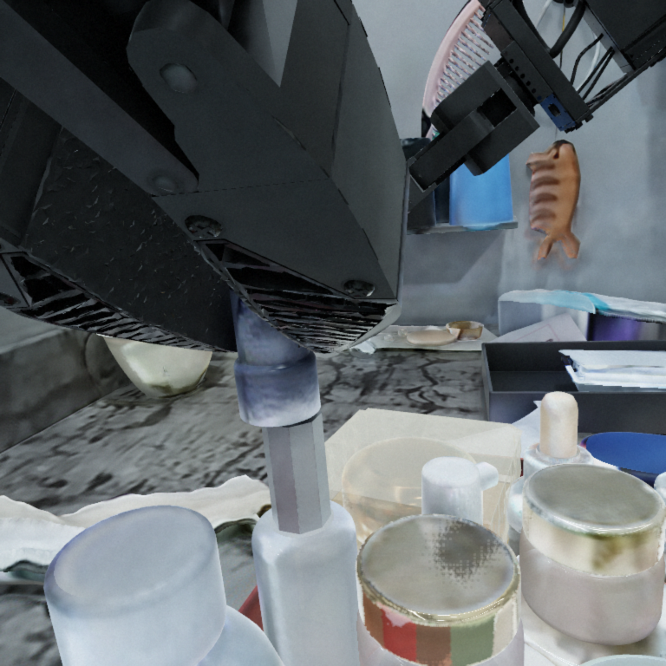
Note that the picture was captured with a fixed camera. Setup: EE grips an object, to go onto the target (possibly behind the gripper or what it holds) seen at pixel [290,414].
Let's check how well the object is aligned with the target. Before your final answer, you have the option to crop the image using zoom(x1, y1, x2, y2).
zoom(180, 280, 360, 460)
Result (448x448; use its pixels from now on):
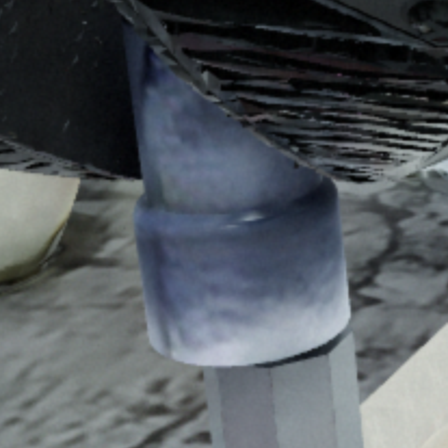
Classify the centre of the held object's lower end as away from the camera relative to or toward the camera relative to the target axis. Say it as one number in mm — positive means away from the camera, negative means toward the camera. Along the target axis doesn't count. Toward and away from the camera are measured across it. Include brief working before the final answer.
Bottom at (250, 322), target at (275, 335)
Gap along the axis ≈ 2.6 mm
Pushed straight on, it lands at (252, 345)
Its miss has a component of 7.2 px toward the camera
Scale that way ≈ 3.69 px/mm
Offset = 7.2 / 3.69 = 2.0 mm
=> -2.0
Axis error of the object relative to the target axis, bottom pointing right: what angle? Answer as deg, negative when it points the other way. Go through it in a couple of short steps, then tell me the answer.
Bottom at (250, 322)
20 mm back along its center line: (228, 138)
If it were straight, that would be at (229, 138)
The difference has a component of 0.4 px left
At about 10.0 px/mm, that's 0.4 / 10.0 = 0.0 mm
Its top leans asin(0.0 / 20) = 0° that way
=> 0
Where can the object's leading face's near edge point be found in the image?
(253, 364)
